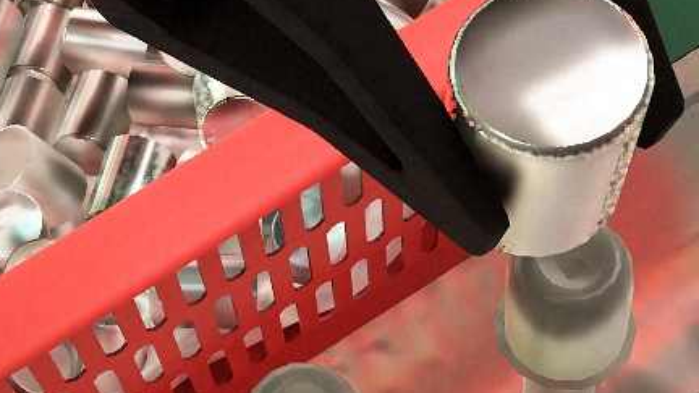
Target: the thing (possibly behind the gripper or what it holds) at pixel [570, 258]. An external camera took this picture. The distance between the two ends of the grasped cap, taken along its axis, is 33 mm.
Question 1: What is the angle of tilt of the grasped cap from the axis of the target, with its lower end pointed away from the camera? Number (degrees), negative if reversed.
5
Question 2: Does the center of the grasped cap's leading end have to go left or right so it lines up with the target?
right
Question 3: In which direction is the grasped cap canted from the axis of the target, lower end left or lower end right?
left
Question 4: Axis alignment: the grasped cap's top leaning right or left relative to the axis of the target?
right
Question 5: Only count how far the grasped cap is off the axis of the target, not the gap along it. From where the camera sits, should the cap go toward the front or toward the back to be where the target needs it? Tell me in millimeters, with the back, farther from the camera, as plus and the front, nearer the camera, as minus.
+5 mm
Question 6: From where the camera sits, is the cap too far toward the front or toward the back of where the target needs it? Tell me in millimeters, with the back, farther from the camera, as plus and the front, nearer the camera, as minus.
-5 mm
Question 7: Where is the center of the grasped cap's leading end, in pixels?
[529, 174]
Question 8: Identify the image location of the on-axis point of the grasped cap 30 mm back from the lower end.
[549, 72]
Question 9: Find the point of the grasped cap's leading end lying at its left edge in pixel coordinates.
[439, 168]
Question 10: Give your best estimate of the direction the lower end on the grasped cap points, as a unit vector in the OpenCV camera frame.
[0.12, 0.43, 0.89]
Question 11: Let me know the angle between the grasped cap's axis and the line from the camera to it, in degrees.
26°
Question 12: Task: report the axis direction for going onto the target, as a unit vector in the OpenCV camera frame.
[0.18, 0.51, 0.84]
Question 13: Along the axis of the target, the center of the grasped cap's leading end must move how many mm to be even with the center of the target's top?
35 mm
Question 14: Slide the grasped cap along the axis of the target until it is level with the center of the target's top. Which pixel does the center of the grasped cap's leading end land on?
[527, 285]
